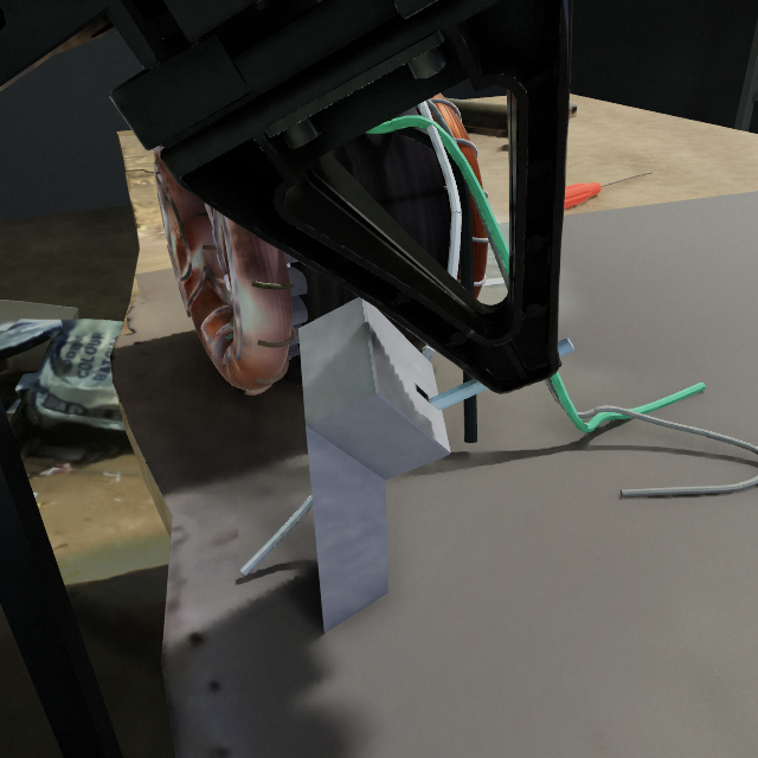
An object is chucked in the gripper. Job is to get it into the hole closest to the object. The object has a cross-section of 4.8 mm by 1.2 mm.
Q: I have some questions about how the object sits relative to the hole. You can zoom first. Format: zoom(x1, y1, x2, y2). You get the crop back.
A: zoom(390, 350, 510, 470)
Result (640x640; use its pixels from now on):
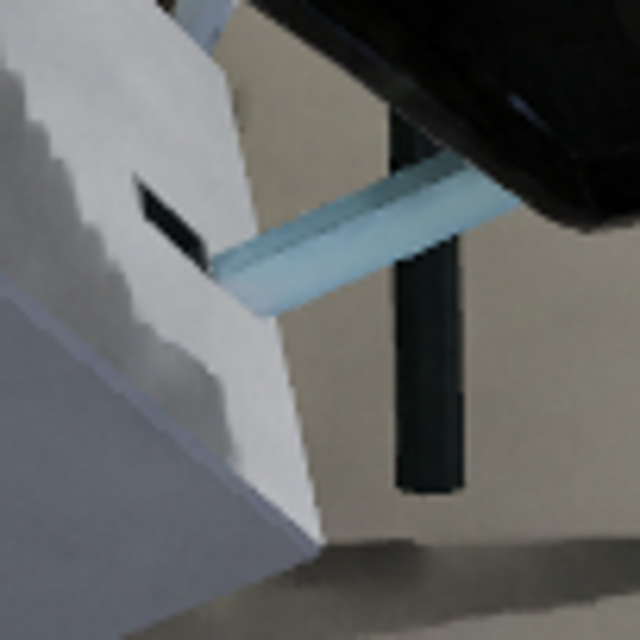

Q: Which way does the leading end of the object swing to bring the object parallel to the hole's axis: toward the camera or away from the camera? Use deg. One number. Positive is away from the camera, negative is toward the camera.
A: 0

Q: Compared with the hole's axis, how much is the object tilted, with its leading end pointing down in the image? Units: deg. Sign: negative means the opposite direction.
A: 0

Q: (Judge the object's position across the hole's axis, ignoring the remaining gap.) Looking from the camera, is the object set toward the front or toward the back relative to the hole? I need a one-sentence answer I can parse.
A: It is set toward the front.

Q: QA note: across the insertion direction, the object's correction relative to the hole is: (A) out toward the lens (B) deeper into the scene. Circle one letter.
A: B
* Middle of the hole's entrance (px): (173, 228)
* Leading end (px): (232, 291)
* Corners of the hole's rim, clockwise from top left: (139, 180), (200, 238), (207, 274), (146, 217)
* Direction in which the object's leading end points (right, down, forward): [-0.84, 0.40, 0.36]
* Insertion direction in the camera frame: [-0.85, 0.39, 0.36]
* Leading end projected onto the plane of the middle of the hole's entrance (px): (175, 316)
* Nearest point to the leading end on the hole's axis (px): (229, 203)
